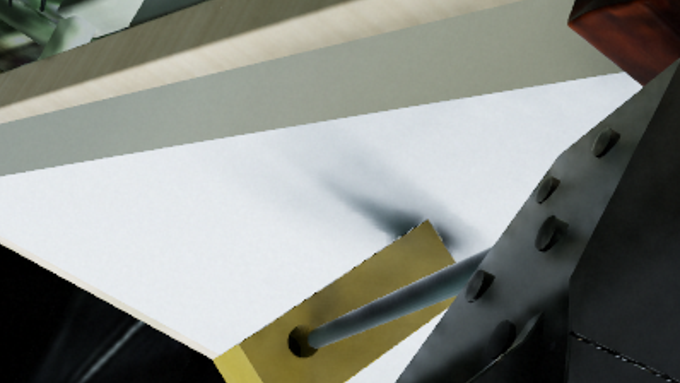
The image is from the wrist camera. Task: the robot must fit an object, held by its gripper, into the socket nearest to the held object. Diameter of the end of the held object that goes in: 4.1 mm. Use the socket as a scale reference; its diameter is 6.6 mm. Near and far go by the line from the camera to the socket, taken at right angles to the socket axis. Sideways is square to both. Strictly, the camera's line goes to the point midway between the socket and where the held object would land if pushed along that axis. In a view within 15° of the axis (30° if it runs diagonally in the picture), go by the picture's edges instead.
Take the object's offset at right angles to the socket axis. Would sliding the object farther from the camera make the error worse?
Yes
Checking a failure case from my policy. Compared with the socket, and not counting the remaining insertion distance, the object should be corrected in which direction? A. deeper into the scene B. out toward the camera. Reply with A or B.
B
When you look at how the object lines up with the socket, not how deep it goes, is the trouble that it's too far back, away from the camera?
Yes
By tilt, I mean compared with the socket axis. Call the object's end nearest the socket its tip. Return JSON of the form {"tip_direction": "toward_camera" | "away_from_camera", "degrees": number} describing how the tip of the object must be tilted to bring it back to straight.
{"tip_direction": "away_from_camera", "degrees": 4}
